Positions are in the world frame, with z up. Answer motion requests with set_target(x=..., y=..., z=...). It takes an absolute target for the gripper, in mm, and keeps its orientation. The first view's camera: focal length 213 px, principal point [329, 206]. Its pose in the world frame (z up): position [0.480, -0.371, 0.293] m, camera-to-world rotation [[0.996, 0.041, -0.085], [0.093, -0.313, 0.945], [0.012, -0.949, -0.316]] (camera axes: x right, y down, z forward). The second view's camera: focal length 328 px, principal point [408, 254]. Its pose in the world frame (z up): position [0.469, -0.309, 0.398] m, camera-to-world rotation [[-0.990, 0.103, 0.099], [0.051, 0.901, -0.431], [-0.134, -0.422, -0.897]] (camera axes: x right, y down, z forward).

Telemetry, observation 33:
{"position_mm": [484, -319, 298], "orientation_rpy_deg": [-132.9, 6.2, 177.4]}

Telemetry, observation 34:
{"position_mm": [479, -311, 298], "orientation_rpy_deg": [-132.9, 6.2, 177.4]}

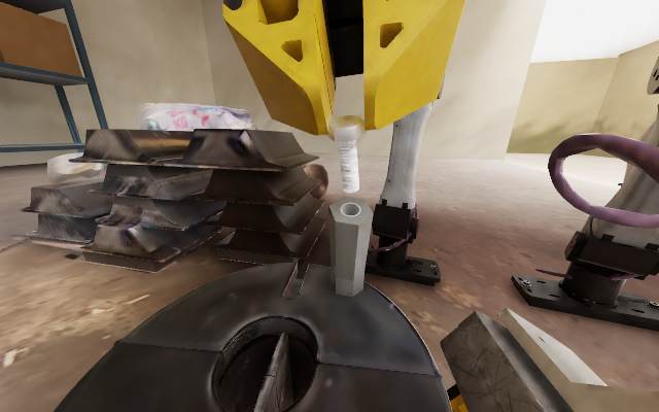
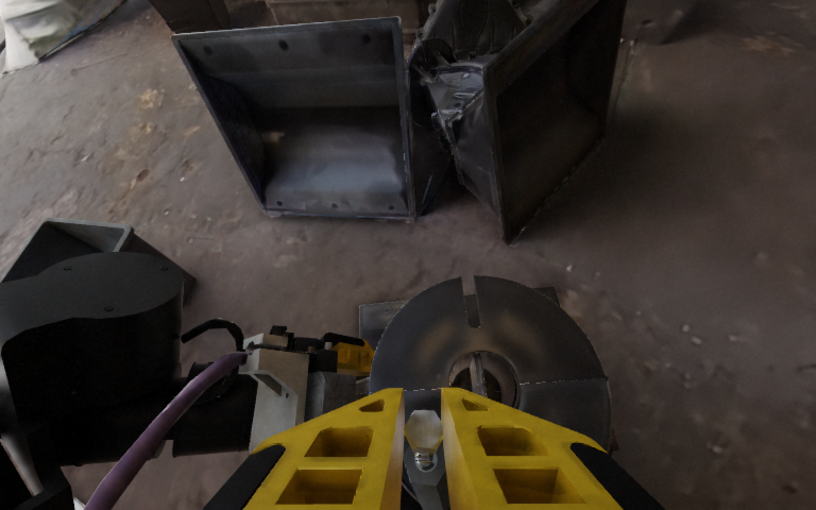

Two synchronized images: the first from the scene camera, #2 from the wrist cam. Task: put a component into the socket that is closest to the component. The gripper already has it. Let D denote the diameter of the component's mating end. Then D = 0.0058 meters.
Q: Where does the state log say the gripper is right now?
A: [479, -311, 298]

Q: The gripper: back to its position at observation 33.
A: set_target(x=484, y=-319, z=298)

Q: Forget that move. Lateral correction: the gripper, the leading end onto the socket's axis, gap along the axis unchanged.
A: set_target(x=479, y=-313, z=297)
